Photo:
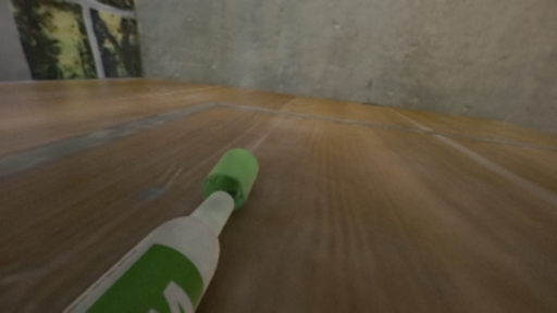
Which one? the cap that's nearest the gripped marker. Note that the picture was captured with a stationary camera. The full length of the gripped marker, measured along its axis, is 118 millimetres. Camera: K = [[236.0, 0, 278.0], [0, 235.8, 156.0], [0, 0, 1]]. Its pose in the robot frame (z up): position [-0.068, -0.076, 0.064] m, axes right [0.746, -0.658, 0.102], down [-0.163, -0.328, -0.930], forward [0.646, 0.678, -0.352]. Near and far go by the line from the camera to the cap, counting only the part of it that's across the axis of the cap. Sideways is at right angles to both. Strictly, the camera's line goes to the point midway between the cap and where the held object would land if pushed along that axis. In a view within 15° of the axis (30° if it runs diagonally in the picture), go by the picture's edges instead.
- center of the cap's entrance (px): (223, 193)
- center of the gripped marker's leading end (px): (232, 192)
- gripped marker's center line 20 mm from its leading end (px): (205, 228)
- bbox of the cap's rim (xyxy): [204, 175, 243, 210]
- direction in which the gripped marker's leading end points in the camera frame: [0.16, -0.31, 0.94]
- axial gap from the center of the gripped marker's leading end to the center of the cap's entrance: 1.7 mm
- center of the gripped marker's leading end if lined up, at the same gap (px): (222, 195)
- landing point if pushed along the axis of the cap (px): (233, 189)
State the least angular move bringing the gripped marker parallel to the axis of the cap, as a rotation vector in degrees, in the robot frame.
[1, -1, 5]
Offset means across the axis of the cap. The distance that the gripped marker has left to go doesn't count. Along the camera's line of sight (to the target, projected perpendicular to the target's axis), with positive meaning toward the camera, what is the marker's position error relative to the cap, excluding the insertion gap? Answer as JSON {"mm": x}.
{"mm": 3.0}
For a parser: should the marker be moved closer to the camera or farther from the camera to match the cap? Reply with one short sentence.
It should be moved farther from the camera.
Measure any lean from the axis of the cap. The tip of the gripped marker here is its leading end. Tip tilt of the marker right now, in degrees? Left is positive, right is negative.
-5.1°
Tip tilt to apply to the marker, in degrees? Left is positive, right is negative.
+5.1°
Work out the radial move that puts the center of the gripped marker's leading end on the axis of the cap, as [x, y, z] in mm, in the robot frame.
[-2.4, 2.4, -1.8]
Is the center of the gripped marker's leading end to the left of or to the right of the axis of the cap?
right
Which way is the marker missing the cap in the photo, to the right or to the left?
It's missing it to the right.
